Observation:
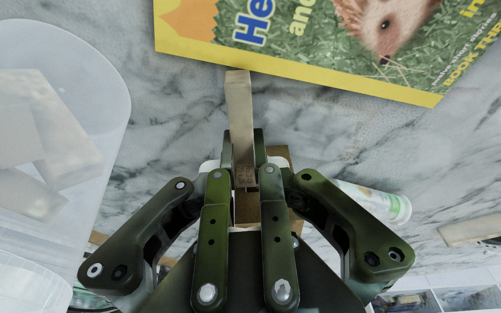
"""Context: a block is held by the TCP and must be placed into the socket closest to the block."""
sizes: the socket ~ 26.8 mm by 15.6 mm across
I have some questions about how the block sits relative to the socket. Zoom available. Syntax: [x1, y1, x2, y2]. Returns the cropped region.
[150, 60, 330, 240]
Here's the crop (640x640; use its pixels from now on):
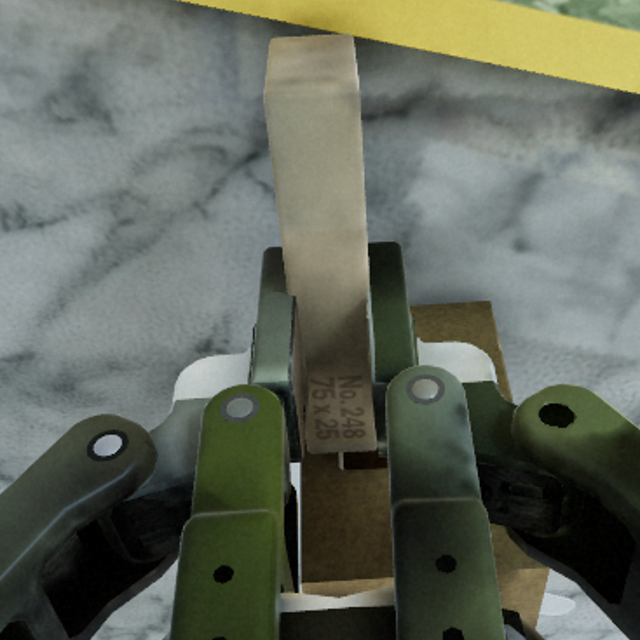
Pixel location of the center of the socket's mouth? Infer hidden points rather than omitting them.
(374, 418)
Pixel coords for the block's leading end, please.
(341, 411)
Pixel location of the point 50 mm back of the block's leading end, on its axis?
(322, 203)
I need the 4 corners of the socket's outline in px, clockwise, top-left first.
(335, 373), (405, 369), (416, 466), (339, 471)
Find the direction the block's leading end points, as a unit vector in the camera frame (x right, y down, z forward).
[0.05, 0.78, 0.62]
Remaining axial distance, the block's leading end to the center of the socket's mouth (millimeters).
2.6 mm
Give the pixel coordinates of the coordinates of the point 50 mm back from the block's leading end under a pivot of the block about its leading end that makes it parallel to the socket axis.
(323, 225)
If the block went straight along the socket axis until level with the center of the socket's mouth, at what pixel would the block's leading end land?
(341, 418)
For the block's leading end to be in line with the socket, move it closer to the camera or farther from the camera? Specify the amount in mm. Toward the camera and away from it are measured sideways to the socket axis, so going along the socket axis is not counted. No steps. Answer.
Closer, 0.4 mm
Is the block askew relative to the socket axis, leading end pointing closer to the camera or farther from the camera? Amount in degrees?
Closer, 8 degrees
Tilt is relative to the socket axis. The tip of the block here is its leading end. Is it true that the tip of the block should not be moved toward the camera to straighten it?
Yes
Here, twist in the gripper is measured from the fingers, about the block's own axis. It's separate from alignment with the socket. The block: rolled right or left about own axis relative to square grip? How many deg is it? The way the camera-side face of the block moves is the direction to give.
Right, 1 degree
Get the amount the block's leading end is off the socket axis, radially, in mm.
6.9 mm
